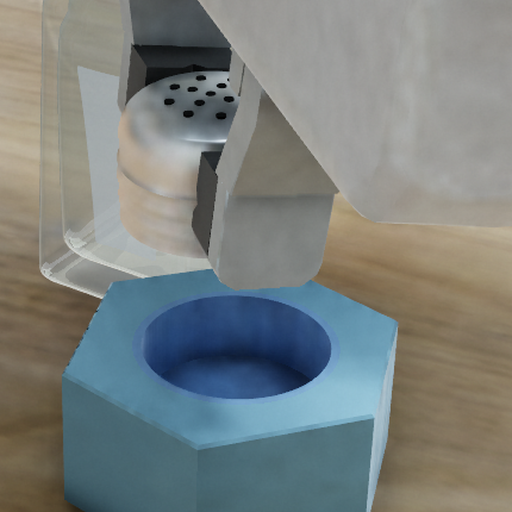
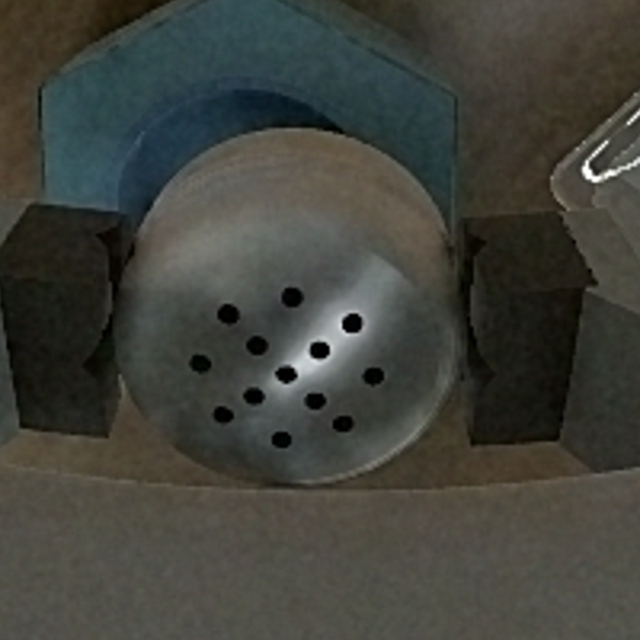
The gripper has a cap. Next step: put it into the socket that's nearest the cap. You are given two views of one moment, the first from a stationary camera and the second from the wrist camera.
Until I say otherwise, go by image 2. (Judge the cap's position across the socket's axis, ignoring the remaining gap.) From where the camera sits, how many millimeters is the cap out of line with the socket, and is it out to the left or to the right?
6.5 mm, to the right
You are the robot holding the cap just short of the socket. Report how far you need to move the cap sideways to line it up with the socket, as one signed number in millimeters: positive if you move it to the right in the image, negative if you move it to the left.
-6.5 mm
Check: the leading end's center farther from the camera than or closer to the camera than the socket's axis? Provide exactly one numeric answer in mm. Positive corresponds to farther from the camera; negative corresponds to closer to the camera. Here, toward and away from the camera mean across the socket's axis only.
-3.3
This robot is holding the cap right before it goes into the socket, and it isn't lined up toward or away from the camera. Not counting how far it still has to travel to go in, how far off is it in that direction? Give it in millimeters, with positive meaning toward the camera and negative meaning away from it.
+3.3 mm
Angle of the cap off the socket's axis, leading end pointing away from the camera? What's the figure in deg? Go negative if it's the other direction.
4
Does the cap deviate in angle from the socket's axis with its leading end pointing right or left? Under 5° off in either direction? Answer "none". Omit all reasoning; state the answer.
none
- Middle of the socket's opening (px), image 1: (237, 345)
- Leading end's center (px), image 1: (215, 208)
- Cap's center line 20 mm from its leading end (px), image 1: (211, 106)
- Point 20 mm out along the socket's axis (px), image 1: (241, 249)
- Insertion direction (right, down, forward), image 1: [-0.12, 0.85, 0.52]
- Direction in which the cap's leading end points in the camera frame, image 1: [-0.07, 0.83, 0.55]
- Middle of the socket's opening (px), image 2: (245, 210)
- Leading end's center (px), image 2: (294, 275)
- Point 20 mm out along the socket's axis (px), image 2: (232, 276)
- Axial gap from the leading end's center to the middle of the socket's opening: 24.7 mm
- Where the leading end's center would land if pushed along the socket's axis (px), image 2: (298, 193)
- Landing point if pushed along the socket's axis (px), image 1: (212, 327)
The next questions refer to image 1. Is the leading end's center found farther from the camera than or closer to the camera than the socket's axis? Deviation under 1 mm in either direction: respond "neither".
Farther
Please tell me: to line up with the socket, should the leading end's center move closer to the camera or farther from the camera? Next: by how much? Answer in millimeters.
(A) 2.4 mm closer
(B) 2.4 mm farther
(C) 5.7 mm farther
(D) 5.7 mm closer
D
